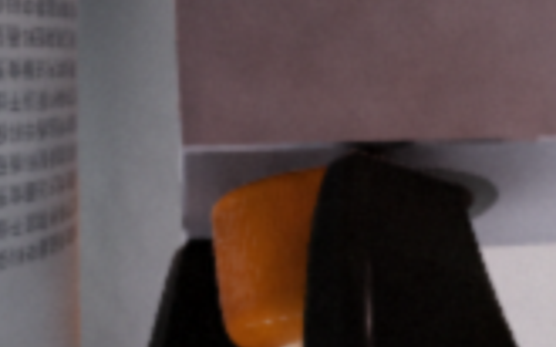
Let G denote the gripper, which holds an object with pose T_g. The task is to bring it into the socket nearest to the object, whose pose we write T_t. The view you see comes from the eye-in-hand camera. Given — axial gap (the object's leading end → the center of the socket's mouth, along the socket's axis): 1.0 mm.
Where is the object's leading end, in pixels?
[318, 202]
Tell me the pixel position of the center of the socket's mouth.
[364, 213]
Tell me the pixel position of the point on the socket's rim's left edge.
[253, 224]
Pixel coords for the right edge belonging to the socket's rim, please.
[473, 202]
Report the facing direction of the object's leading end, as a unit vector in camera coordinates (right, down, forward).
[-0.13, -0.94, 0.31]
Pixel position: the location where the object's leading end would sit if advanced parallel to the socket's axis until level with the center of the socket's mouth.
[317, 196]
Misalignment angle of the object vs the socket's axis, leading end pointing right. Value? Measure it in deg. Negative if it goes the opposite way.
-1.2
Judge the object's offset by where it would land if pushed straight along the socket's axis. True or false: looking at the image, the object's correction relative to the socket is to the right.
True
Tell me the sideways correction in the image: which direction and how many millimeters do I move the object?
Right, 7.1 mm
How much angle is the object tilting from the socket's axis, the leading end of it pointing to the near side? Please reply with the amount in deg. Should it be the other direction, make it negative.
-0.9
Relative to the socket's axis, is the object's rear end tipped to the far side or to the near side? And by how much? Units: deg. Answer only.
0.9° to the near side
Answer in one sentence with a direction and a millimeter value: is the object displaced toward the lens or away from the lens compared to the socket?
It is displaced 11.7 mm toward the lens.
